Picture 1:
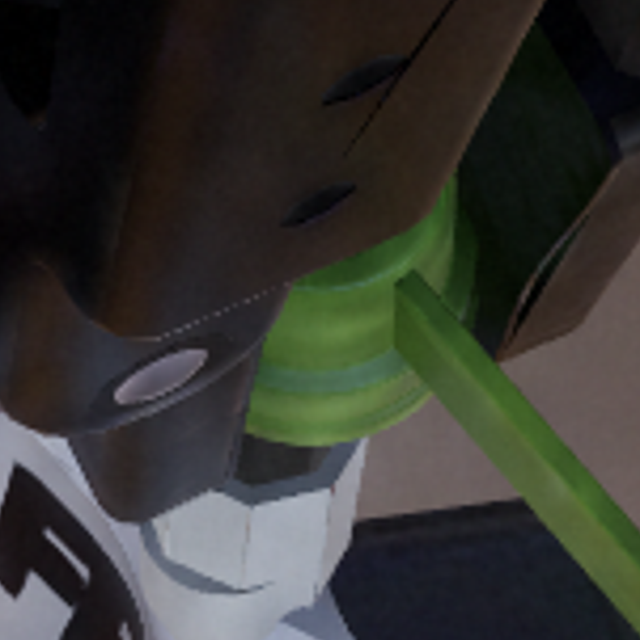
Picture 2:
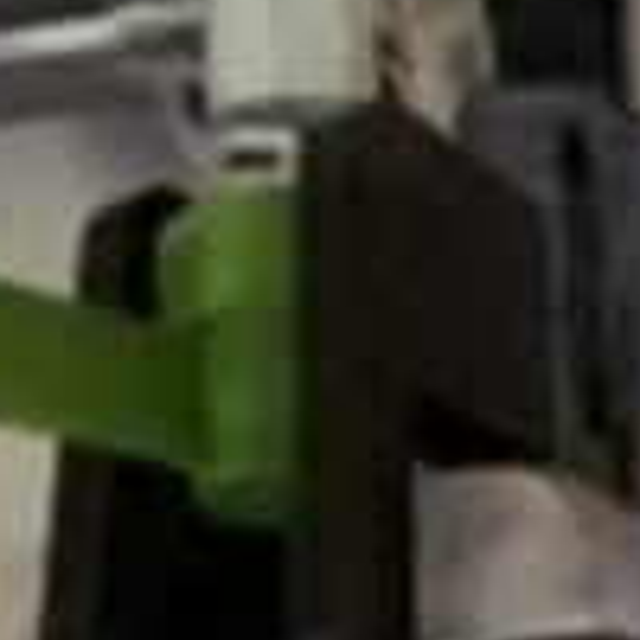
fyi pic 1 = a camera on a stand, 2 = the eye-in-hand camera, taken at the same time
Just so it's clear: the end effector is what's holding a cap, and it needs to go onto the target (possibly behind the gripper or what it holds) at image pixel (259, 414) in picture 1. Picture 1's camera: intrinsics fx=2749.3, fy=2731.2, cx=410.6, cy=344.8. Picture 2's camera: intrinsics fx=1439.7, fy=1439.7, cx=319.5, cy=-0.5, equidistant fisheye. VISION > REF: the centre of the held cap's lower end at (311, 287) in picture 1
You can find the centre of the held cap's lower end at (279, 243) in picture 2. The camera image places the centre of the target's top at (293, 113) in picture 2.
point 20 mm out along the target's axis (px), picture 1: (289, 183)
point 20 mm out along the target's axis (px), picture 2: (310, 389)
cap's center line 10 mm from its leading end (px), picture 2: (285, 368)
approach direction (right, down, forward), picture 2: [-0.06, -0.96, 0.26]
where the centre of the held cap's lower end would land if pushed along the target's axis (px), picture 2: (271, 121)
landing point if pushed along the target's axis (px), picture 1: (296, 387)

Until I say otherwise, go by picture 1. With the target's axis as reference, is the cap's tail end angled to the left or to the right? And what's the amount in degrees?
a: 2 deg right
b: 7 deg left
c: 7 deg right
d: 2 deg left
d

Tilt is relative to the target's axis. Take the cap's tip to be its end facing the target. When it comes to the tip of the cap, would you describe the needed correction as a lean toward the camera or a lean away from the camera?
Toward

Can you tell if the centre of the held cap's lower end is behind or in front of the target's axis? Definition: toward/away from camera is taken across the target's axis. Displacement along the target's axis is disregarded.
behind

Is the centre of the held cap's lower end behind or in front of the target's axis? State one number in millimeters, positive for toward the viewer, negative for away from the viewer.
-2.3

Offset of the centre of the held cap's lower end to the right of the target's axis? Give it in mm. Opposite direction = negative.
1.9
